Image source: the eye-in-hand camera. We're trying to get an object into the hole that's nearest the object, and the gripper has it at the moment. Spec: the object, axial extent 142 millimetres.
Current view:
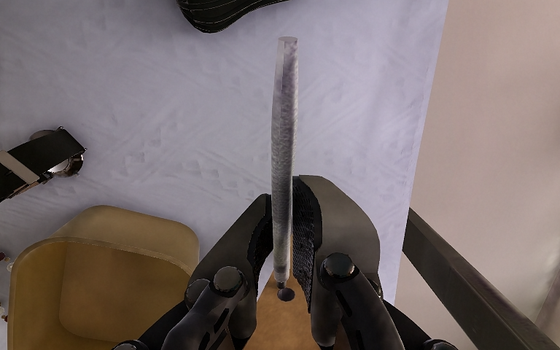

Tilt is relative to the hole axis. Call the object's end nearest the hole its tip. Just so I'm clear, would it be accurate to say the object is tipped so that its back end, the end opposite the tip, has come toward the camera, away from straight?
Yes

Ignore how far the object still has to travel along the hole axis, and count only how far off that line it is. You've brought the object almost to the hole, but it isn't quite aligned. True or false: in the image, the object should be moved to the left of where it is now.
False

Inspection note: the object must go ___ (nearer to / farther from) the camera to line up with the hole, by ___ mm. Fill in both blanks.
Nearer to, 6 mm
